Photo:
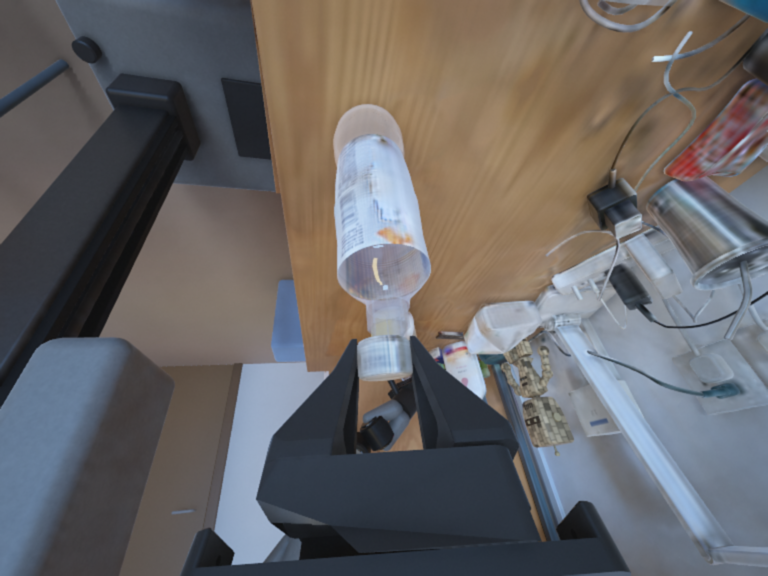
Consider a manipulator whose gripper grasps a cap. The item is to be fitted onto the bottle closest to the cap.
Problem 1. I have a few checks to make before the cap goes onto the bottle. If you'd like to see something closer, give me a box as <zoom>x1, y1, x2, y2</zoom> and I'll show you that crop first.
<zoom>310, 280, 430, 400</zoom>
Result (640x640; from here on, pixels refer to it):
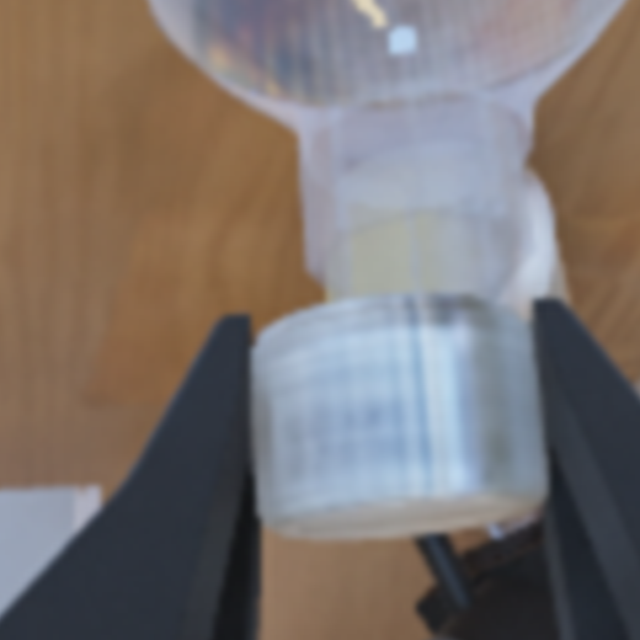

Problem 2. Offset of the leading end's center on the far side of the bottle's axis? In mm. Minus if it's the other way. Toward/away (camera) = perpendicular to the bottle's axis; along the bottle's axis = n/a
1

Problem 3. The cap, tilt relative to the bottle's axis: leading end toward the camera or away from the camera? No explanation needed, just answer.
toward

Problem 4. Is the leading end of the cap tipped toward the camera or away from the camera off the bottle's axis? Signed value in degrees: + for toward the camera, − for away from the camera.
10
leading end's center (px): (388, 326)
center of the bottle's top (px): (422, 262)
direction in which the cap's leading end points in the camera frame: [-0.09, -0.91, 0.41]
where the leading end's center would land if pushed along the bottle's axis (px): (382, 268)
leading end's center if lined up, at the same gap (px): (429, 319)
